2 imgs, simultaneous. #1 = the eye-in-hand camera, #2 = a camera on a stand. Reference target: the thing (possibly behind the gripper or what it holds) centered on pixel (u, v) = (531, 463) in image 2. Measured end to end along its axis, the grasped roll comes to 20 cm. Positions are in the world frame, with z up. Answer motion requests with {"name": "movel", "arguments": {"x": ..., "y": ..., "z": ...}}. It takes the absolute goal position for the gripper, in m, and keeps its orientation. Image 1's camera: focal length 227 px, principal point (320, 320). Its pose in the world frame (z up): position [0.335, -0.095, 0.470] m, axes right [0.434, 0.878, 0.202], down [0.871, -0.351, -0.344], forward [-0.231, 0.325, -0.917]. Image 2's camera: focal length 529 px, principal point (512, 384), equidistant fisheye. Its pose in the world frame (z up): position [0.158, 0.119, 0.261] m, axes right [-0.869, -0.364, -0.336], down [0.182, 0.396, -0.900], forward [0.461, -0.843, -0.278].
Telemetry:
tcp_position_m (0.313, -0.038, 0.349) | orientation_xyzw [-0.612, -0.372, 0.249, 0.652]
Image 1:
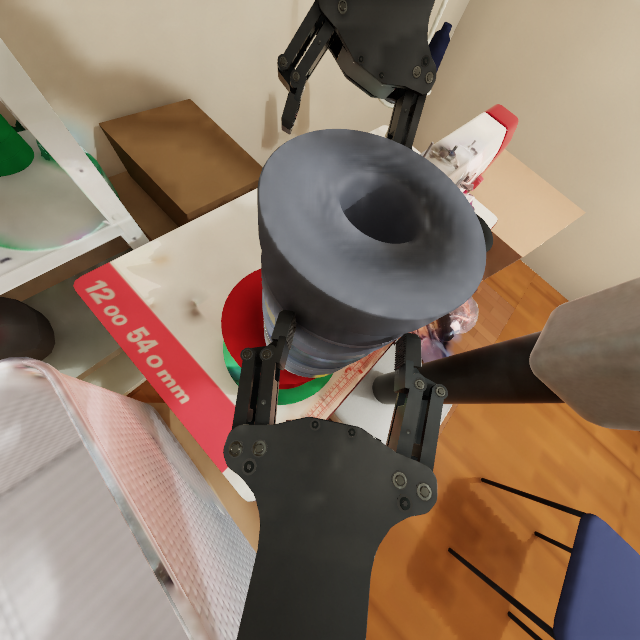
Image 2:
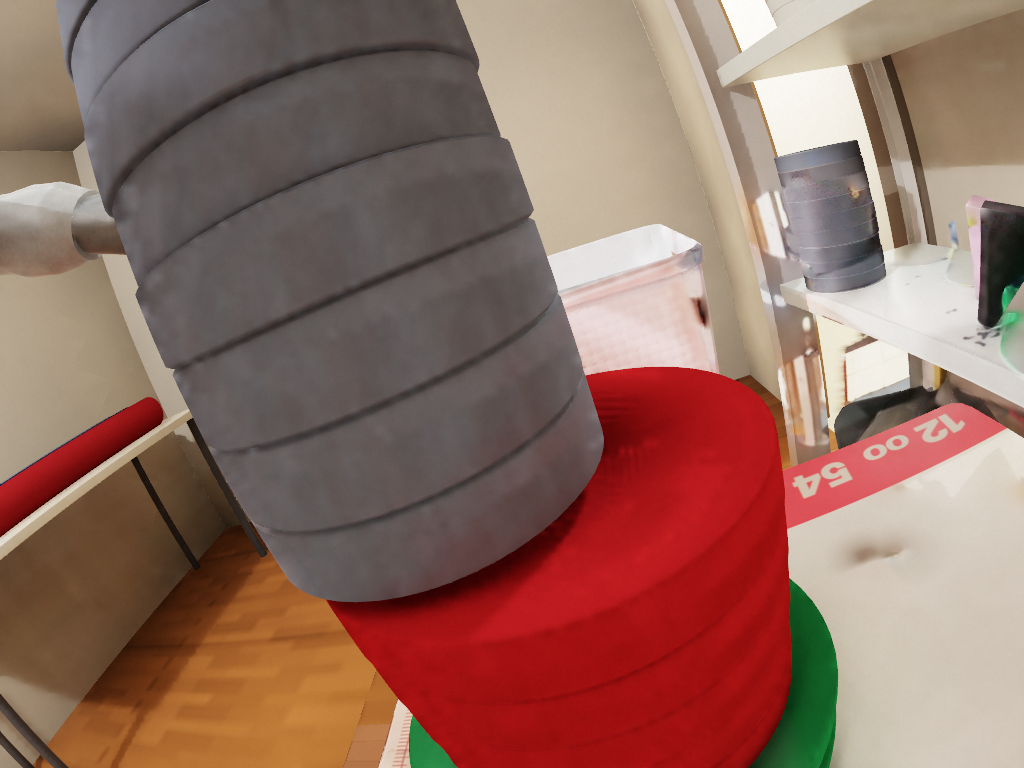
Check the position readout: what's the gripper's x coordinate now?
0.313

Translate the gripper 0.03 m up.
{"name": "movel", "arguments": {"x": 0.313, "y": -0.038, "z": 0.379}}
